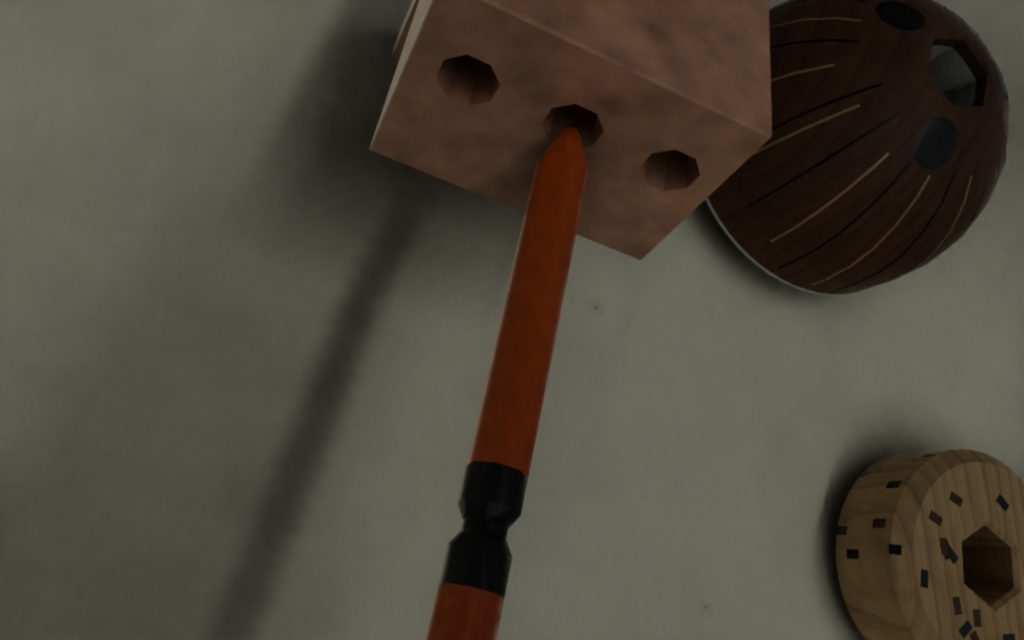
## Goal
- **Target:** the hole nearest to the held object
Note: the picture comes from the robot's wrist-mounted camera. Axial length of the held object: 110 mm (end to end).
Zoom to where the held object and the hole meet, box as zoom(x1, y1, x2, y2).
zoom(460, 0, 760, 300)
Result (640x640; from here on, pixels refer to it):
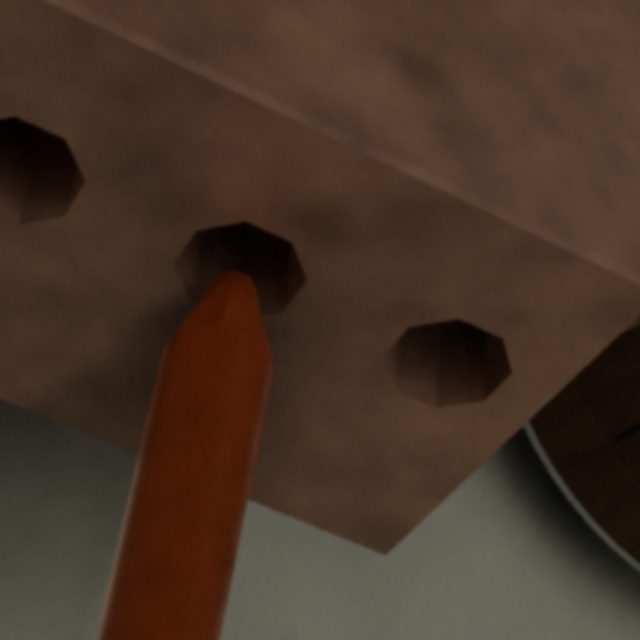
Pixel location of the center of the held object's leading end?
(234, 284)
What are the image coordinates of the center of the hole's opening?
(240, 272)
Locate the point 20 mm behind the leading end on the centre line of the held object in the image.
(177, 545)
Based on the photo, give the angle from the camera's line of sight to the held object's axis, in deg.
50°
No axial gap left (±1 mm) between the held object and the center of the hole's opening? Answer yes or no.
yes
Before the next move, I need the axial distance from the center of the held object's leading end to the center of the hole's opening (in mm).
0 mm
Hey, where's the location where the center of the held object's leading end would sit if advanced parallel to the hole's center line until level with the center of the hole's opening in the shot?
(235, 279)
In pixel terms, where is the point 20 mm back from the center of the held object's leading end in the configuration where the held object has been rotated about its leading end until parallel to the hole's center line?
(195, 529)
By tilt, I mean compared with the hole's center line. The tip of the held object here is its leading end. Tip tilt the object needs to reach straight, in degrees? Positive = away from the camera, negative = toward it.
+6°
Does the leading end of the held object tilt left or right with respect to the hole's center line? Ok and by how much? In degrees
right, 2°
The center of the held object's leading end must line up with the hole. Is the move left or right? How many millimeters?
0 mm
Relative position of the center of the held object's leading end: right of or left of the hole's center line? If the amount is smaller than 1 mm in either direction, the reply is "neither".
neither
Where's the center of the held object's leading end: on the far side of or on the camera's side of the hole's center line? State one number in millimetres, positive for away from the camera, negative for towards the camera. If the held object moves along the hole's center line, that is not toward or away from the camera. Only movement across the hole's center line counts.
1
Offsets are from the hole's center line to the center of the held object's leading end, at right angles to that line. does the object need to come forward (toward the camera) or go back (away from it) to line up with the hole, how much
forward, 1 mm
